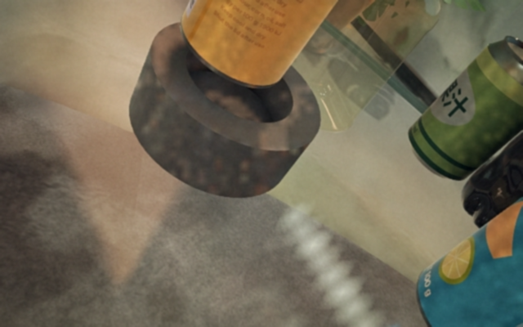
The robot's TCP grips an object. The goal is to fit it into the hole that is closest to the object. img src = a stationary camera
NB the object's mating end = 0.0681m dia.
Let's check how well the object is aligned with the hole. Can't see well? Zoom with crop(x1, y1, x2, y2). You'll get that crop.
crop(100, 0, 330, 230)
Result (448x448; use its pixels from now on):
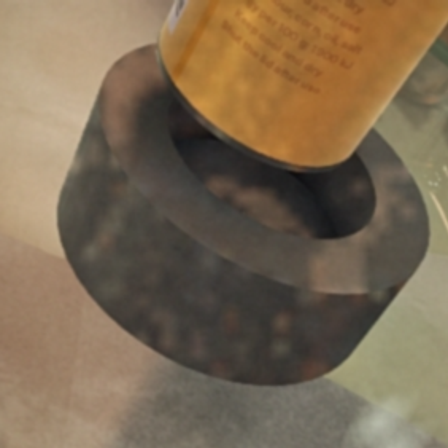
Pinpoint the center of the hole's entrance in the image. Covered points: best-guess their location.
(276, 155)
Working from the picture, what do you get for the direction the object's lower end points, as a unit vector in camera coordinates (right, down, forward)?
[-0.50, 0.60, 0.63]
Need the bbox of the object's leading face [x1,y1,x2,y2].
[155, 16, 353, 173]
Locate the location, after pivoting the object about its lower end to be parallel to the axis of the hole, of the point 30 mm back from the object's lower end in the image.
(302, 8)
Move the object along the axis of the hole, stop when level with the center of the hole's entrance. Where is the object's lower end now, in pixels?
(242, 124)
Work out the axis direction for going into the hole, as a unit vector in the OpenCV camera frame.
[-0.45, 0.64, 0.63]
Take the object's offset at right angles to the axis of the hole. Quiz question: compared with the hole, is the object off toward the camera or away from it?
Away from it
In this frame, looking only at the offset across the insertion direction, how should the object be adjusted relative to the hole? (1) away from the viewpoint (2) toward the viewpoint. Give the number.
2
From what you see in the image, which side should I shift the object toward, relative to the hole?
The right
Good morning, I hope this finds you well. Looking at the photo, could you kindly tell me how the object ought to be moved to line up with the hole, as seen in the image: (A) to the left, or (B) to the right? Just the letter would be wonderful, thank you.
B
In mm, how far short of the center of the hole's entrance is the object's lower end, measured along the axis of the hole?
12.9 mm
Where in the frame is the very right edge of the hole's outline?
(374, 211)
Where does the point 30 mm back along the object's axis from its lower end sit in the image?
(307, 12)
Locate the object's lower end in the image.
(259, 92)
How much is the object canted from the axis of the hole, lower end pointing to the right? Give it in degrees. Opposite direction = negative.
-3.3
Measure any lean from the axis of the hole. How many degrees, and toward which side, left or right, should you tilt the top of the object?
3.3 degrees, left
